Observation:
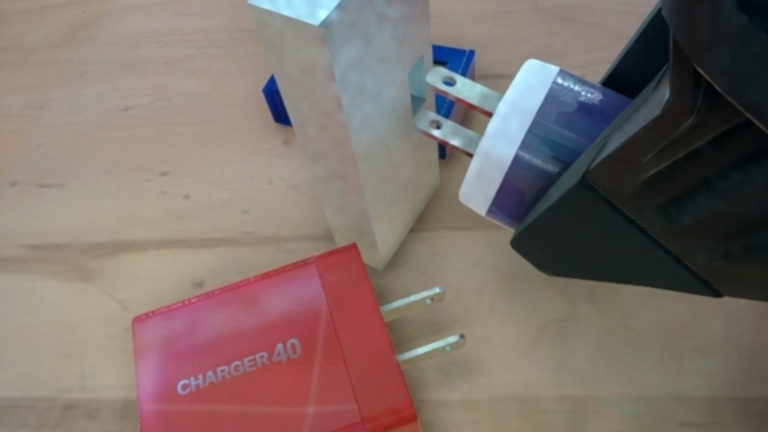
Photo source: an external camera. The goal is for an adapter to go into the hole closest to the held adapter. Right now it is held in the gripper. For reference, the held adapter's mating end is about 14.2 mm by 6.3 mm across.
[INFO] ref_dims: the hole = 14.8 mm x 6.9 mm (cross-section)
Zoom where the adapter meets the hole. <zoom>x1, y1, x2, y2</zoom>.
<zoom>280, 0, 610, 330</zoom>
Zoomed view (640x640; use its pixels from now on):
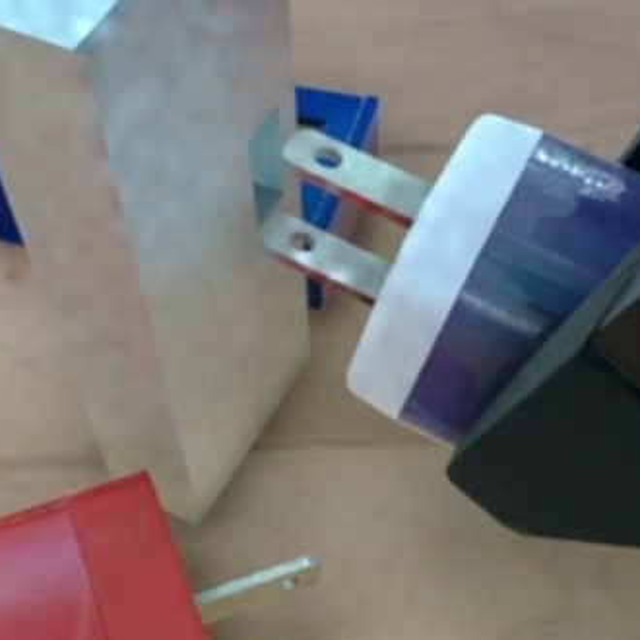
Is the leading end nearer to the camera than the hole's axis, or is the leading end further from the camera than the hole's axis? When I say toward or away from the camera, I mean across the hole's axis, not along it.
nearer
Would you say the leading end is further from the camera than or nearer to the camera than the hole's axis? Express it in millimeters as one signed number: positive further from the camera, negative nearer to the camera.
-6.1
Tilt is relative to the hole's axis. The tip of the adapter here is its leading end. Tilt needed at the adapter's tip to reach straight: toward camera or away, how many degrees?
Away, 11°
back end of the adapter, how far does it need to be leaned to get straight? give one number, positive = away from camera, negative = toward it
-11°
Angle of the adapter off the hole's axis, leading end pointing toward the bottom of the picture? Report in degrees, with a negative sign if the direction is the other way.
-5
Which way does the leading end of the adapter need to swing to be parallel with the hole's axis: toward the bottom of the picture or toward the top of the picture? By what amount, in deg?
down, 5°
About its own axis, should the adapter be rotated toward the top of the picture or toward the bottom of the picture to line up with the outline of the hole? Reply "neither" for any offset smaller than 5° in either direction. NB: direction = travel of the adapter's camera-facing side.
down
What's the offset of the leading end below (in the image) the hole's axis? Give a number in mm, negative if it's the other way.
1.8
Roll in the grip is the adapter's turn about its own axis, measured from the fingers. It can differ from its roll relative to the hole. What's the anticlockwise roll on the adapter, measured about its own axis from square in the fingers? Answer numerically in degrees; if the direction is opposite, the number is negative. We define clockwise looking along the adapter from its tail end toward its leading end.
0
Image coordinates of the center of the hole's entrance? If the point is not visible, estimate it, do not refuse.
(267, 168)
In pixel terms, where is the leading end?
(275, 188)
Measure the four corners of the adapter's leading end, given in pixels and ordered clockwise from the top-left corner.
(300, 124), (274, 218), (252, 248), (276, 155)
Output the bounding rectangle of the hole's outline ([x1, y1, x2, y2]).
[248, 101, 285, 231]
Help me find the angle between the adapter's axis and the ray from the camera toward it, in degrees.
79°
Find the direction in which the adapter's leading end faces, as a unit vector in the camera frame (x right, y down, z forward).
[-0.88, -0.45, 0.16]
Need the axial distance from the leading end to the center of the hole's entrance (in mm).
4.2 mm
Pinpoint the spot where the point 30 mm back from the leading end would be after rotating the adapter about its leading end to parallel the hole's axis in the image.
(531, 280)
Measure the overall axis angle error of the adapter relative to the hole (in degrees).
12°
